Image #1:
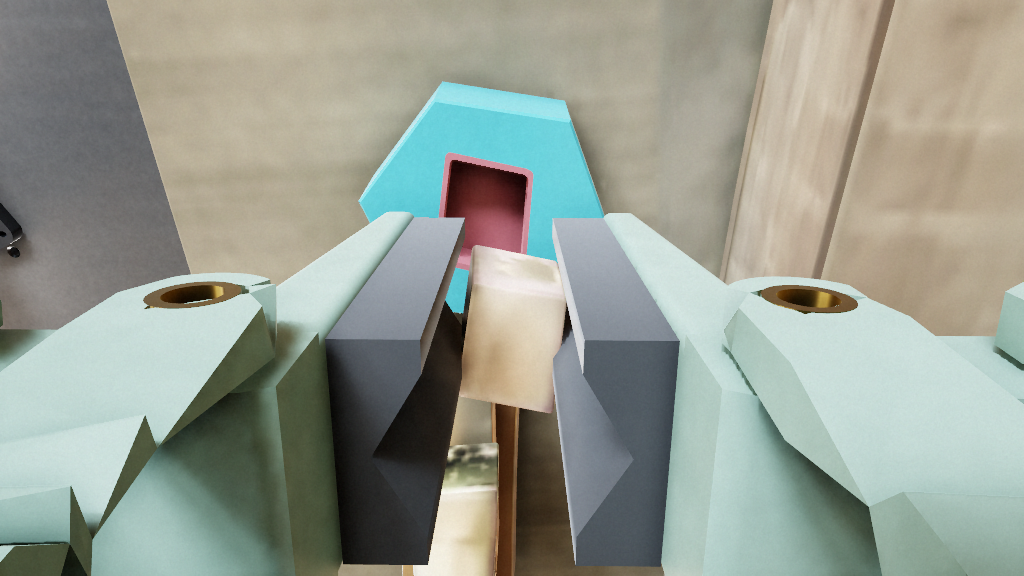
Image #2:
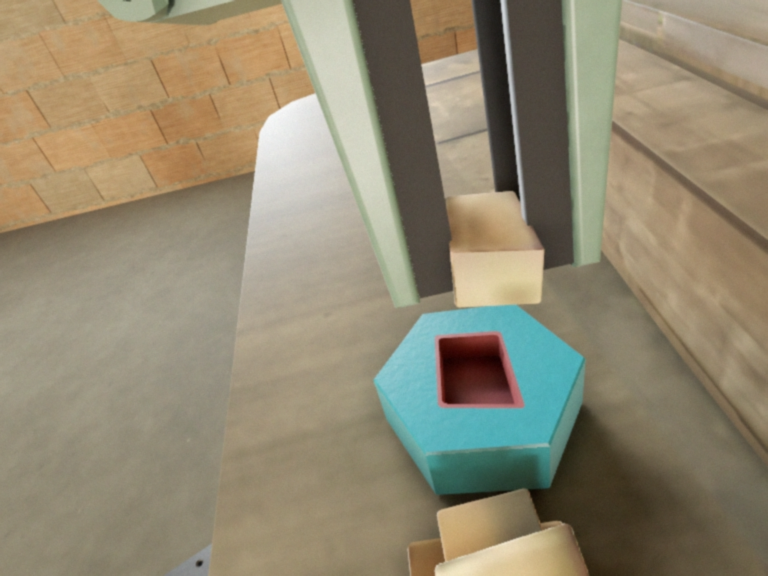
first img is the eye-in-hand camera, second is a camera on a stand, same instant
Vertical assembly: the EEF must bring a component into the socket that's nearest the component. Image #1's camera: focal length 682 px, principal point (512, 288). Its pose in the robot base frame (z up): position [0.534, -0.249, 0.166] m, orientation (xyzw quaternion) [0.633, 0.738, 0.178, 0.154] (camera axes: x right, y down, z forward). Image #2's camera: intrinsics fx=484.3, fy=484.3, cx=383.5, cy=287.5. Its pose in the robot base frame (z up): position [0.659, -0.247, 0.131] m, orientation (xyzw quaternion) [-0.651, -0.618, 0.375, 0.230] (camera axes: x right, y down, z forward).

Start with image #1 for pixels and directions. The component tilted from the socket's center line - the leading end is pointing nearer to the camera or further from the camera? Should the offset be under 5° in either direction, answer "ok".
ok

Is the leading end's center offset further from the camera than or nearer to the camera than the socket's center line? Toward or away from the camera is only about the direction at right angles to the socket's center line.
further

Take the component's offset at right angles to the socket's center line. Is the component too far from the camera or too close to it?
Too far from the camera, by 3.0 mm.

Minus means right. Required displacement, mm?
5.1 mm

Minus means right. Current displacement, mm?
-5.1 mm

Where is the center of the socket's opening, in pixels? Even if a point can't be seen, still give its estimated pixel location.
(486, 220)

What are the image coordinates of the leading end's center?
(511, 309)

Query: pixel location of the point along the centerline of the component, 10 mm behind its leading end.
(511, 342)

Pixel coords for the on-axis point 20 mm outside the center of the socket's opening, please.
(482, 265)

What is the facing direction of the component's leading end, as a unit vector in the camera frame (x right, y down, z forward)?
[0.01, -0.45, 0.89]

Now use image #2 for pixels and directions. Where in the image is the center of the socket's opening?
(475, 368)

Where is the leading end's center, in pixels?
(491, 274)

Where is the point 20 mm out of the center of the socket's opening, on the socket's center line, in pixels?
(467, 305)

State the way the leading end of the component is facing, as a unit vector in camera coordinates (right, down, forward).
[0.21, 0.77, 0.61]

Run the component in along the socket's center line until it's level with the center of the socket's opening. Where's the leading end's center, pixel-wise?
(500, 374)

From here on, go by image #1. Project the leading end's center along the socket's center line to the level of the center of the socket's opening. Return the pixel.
(512, 236)

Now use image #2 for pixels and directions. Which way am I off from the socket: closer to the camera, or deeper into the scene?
Closer to the camera.
